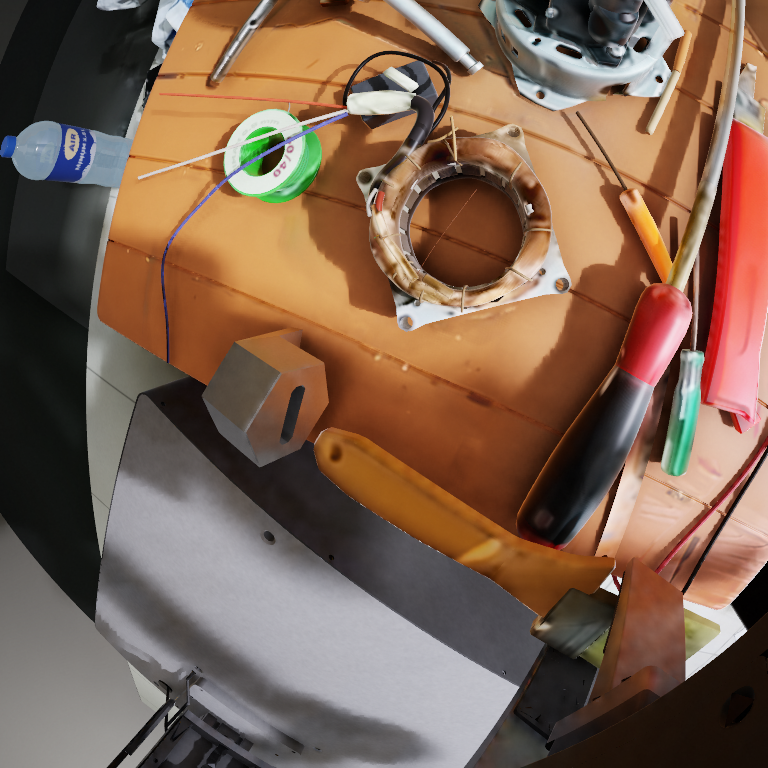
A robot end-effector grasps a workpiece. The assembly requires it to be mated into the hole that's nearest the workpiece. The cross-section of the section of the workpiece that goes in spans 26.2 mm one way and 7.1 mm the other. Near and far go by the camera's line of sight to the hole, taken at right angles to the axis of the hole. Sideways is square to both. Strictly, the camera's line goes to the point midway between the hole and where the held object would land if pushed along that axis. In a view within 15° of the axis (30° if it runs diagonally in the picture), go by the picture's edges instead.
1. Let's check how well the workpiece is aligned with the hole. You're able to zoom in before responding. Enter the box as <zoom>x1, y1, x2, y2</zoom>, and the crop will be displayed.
<zoom>220, 300, 530, 610</zoom>
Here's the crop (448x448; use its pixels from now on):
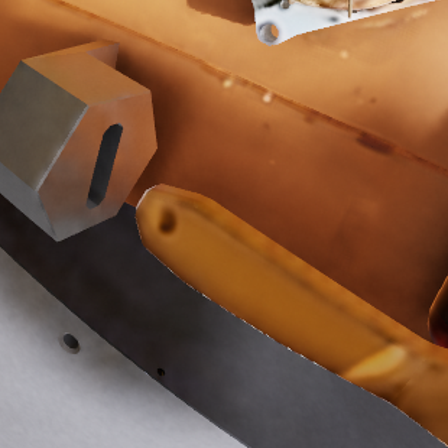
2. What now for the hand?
Move the workpiece 2.0 mm toward the top of the picture and 13.0 mm to the near side. Then slide it straight in.
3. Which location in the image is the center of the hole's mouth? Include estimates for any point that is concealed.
x=103, y=167
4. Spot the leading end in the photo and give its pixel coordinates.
x=140, y=202
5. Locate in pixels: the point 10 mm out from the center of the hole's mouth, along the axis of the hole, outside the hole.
x=130, y=186
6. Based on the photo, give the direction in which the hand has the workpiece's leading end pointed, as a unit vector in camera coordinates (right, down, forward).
[-0.80, -0.47, 0.37]
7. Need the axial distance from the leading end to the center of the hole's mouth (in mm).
8.7
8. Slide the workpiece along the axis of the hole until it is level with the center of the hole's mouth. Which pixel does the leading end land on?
x=118, y=186
